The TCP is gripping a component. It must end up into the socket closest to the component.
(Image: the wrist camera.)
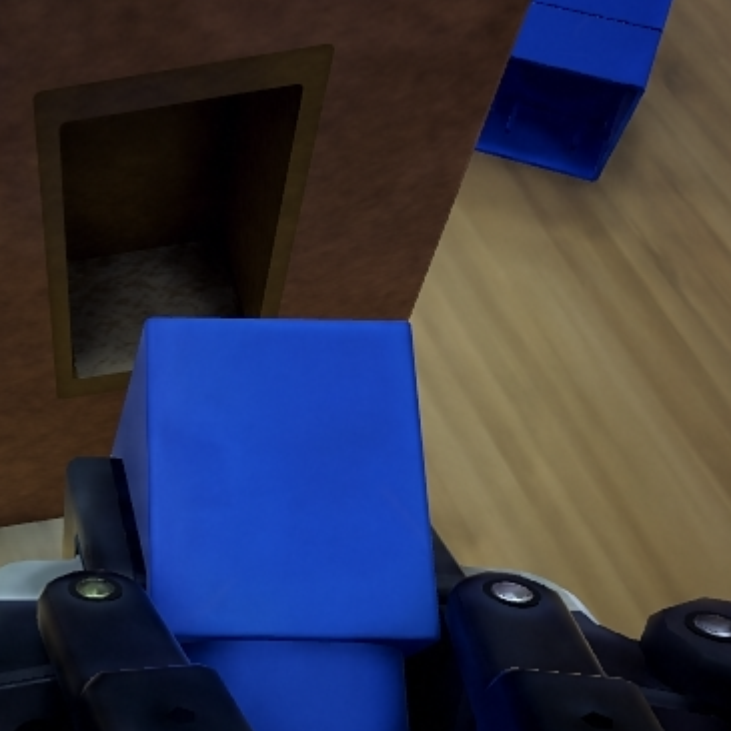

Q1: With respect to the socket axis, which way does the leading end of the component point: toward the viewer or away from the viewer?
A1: Toward
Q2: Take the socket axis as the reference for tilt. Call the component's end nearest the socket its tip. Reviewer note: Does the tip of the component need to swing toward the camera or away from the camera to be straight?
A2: The tip needs to swing 7° away from the camera.
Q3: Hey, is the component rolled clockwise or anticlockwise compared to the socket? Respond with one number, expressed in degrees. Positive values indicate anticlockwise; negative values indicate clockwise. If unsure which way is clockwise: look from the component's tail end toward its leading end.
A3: -4
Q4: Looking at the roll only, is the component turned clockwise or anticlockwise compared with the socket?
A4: Clockwise
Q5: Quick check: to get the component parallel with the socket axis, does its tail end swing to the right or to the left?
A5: Right
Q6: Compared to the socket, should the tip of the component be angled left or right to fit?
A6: Left.
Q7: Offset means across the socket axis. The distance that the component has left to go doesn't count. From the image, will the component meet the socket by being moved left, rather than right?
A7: Yes
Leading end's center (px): (231,414)
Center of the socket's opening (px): (170,254)
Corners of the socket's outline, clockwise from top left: (58,123), (304,82), (253,350), (73,379)
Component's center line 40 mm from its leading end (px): (243,698)
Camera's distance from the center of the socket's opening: 19.0 cm
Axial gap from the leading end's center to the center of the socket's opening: 30 mm
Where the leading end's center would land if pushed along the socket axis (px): (188,248)
